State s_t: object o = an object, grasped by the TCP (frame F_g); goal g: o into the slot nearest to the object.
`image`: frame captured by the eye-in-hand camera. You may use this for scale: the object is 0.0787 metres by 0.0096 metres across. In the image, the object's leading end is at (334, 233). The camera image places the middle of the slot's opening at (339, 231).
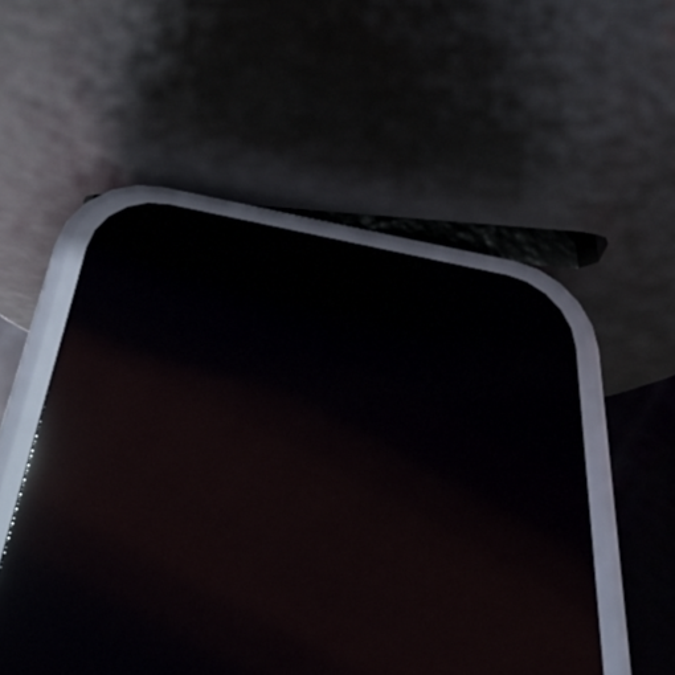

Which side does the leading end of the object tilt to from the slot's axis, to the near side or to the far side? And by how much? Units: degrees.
Far side, 1°
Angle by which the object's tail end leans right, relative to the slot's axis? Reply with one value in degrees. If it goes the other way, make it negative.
-1
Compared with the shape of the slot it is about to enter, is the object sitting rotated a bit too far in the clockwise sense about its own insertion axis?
Yes
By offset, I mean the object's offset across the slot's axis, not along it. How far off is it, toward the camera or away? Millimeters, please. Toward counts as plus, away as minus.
+2.0 mm
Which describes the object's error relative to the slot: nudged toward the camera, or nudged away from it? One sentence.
It's nudged toward the camera.
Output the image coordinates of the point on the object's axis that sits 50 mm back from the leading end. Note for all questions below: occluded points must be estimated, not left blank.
(303, 580)
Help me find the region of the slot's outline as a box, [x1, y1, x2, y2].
[82, 194, 603, 266]
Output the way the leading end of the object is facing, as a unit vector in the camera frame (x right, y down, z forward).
[0.13, -0.79, 0.61]
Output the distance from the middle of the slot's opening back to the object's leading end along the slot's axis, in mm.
1.9 mm
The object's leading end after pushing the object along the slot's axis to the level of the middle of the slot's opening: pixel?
(335, 223)
